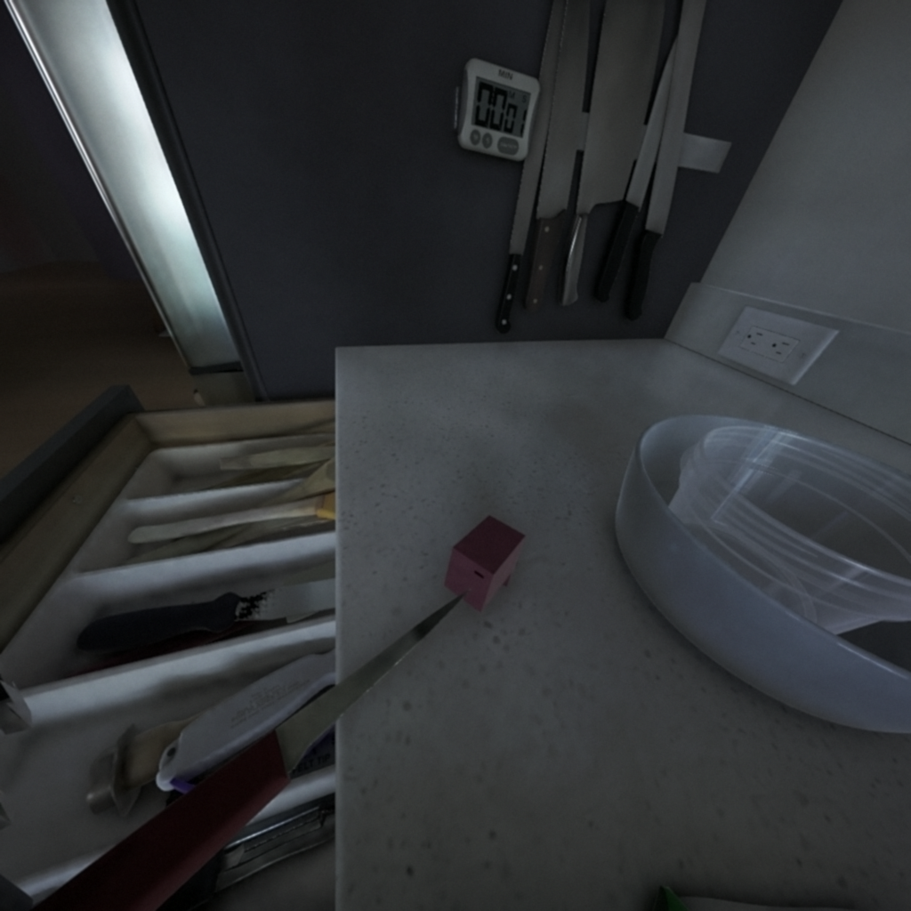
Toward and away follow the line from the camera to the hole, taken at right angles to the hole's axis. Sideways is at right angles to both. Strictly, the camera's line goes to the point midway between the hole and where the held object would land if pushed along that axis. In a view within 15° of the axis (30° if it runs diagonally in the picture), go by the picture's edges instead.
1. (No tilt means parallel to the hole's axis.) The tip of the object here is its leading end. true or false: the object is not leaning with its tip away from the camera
true

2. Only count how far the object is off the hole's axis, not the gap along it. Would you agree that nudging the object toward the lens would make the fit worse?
No

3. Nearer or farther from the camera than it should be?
farther

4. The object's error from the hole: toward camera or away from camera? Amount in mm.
Away from camera, 4 mm.

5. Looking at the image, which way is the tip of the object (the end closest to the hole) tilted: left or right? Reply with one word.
right

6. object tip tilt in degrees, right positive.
8

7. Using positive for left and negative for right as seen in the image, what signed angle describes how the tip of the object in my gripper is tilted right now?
-8°
